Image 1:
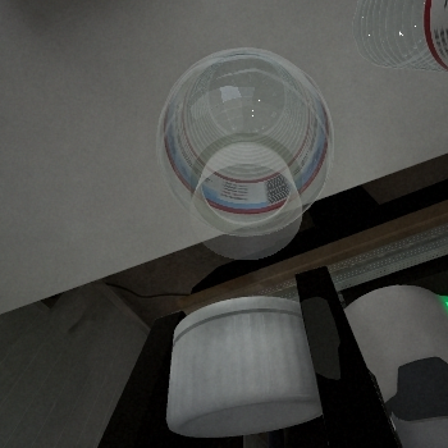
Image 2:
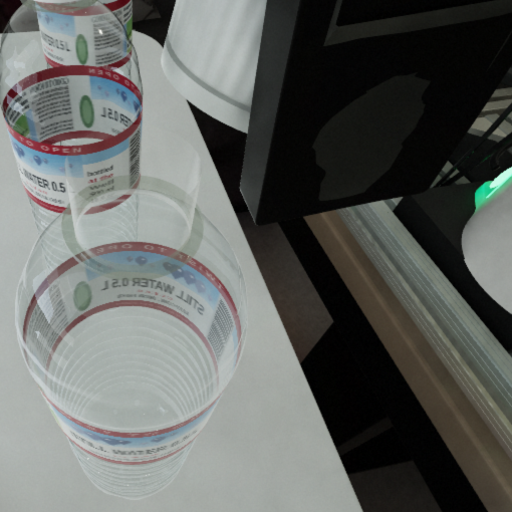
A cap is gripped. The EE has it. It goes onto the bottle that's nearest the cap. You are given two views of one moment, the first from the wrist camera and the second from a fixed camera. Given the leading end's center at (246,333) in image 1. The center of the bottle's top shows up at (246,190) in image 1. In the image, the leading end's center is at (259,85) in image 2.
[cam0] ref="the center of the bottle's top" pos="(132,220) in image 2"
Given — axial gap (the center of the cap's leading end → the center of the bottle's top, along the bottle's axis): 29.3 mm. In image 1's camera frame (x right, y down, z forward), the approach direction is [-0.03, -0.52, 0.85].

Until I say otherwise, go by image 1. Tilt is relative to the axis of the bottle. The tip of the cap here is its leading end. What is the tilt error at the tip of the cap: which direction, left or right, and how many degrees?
Left, 5.1°
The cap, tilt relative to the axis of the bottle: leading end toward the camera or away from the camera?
Toward
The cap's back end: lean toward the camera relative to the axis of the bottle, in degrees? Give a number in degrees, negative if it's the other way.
-11.1
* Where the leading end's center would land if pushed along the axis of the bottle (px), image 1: (246,244)
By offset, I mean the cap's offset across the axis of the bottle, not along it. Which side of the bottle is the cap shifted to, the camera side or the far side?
The far side, 18 mm.
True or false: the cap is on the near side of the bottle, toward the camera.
False
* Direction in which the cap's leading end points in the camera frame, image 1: [-0.12, -0.68, 0.73]
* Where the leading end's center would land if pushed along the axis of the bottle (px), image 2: (218,236)
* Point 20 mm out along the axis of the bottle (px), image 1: (247,235)
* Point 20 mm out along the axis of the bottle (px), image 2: (133,129)
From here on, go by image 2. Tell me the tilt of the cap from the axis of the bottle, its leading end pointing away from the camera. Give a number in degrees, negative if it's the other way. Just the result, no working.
-4.2
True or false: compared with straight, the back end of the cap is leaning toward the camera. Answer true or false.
false
